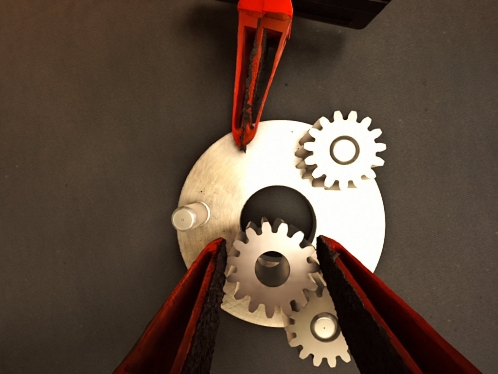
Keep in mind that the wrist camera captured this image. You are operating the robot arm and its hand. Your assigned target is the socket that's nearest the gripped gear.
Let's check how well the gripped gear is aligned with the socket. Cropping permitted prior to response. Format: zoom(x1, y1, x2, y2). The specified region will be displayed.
zoom(180, 160, 360, 340)
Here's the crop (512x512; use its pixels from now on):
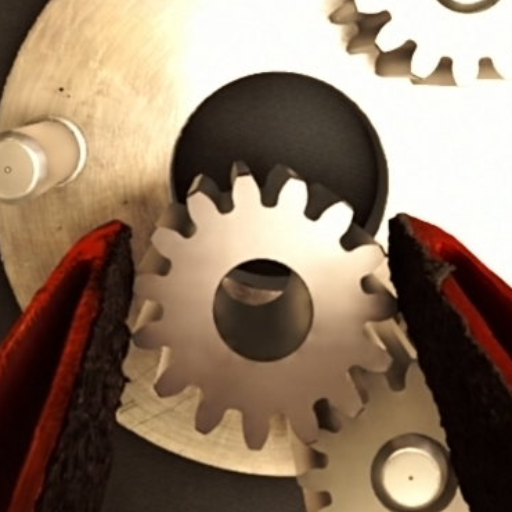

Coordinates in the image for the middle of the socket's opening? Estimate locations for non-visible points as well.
(278, 180)

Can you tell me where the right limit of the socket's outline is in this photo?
(389, 181)

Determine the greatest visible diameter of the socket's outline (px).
220 px

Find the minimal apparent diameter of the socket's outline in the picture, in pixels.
215 px

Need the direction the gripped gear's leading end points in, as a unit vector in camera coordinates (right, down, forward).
[0.05, 0.08, 1.00]

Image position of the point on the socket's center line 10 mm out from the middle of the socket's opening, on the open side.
(282, 189)

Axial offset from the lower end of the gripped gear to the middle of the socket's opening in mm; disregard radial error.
Can't tell exactly from nearly end-on: roughly 6 to 20 mm. A side view would help.

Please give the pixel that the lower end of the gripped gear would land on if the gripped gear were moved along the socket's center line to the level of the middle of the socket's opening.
(250, 241)

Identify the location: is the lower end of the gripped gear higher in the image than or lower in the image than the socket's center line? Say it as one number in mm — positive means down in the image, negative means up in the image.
14

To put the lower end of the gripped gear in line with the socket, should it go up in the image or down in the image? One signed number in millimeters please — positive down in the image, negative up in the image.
-14

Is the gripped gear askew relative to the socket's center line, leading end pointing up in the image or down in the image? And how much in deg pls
down, 5°

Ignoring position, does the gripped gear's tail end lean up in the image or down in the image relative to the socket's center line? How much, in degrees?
up, 5°
